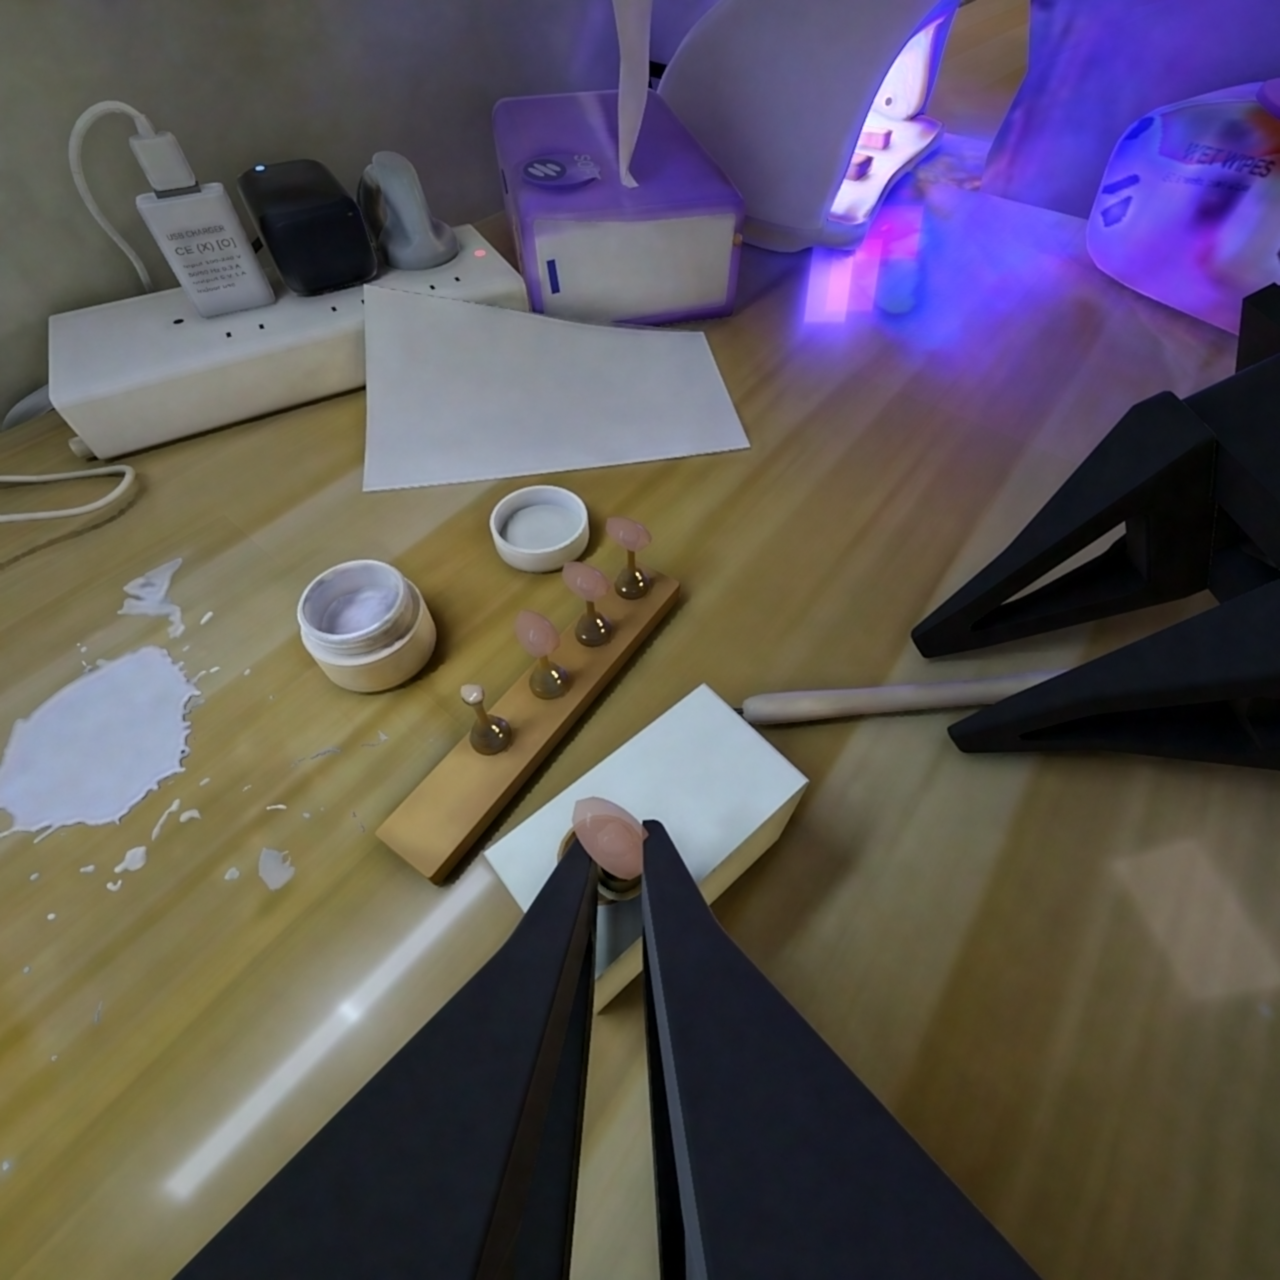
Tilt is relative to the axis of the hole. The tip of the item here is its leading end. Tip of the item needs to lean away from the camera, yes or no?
No

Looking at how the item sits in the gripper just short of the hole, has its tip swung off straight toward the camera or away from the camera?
Its tip has swung 5° away from the camera.

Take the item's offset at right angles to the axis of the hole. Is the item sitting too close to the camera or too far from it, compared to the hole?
Too close

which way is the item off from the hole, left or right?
right

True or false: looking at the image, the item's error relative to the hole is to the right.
True
